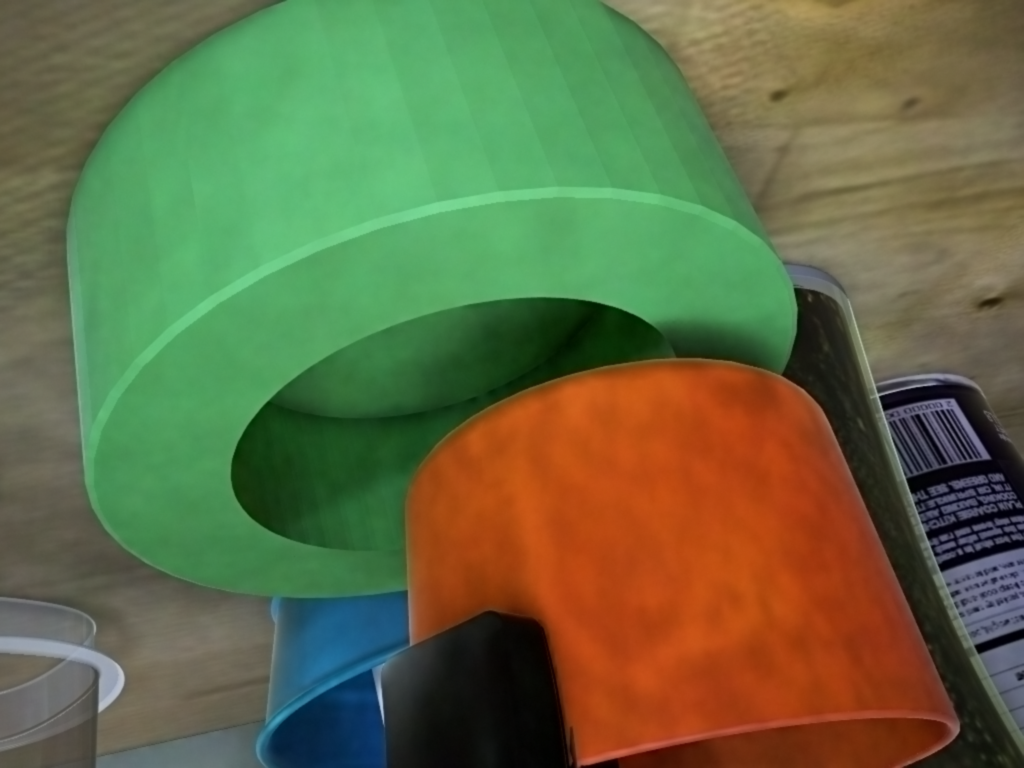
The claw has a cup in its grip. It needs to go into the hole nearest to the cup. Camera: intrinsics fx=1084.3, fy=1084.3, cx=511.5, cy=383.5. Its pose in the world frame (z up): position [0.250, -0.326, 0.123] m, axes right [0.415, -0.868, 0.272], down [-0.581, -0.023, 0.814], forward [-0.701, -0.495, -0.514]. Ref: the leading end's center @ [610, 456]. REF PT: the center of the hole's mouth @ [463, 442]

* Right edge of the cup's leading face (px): [805, 414]
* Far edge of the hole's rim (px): [502, 527]
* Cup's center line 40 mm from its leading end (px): [669, 711]
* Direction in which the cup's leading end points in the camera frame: [-0.16, -0.86, 0.49]
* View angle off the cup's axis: 65°
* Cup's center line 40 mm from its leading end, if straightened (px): [702, 701]
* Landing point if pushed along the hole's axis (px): [596, 418]

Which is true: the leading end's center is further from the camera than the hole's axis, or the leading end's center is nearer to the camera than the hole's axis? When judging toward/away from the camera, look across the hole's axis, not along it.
Further

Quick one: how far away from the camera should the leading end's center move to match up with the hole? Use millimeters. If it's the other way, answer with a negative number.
-6.4

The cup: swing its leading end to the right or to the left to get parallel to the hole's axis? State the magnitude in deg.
Left, 7°

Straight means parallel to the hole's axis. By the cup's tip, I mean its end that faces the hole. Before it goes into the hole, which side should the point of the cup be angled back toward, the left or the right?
It should be angled back toward the left.

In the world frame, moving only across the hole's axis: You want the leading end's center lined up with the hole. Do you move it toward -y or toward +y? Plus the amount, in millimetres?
+y, 20.9 mm

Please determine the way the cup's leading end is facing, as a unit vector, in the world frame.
[0.09, -0.09, -0.99]

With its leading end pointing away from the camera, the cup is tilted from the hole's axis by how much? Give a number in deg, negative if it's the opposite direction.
-1

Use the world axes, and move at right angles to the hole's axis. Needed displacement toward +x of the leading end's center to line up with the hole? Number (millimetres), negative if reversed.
-7.1
